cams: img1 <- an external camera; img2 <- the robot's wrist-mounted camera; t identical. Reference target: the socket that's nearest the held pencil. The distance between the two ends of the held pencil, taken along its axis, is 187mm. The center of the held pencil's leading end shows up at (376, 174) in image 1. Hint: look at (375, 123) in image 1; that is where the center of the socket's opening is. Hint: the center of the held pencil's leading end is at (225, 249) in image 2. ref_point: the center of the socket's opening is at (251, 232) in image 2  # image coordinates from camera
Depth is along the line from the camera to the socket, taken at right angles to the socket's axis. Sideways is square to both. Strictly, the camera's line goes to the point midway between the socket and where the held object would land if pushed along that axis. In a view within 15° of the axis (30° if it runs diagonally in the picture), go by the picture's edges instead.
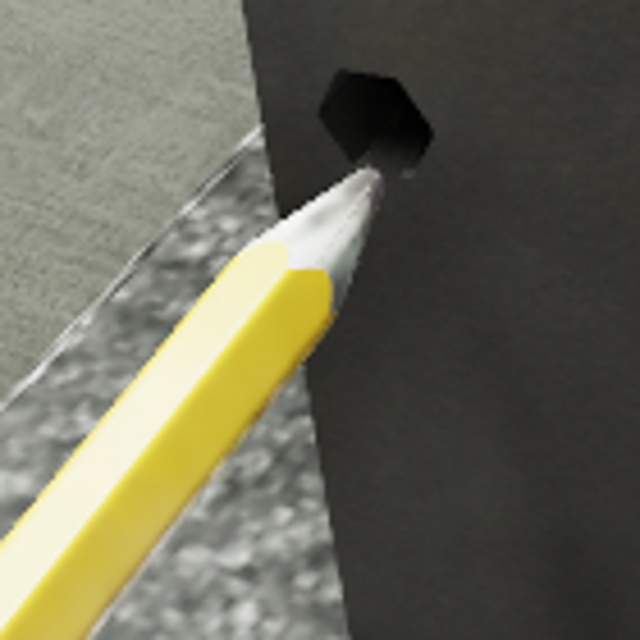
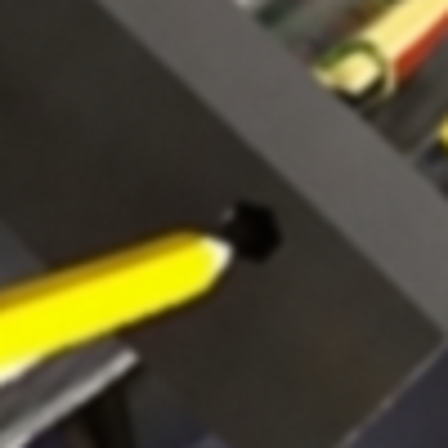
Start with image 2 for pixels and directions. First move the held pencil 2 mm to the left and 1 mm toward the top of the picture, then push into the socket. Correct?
No. That move goes the wrong way. Swing the held pencil's back end 4 degrees to the right and 9 degrees toward the bottom of the picture, pivoting on its leading end. Shift the held pencil 2 mm to the right and 1 mm toward the top of the picture. Then guide it straight in.
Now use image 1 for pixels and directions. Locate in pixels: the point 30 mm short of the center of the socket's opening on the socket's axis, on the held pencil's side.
(131, 410)
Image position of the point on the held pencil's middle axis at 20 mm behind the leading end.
(201, 395)
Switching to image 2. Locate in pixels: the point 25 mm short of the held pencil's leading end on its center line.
(136, 282)
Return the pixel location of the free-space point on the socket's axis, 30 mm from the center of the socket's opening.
(158, 314)
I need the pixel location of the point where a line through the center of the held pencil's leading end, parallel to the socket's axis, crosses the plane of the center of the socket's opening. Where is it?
(237, 239)
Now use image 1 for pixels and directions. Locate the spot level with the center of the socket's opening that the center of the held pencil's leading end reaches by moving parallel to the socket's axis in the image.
(405, 139)
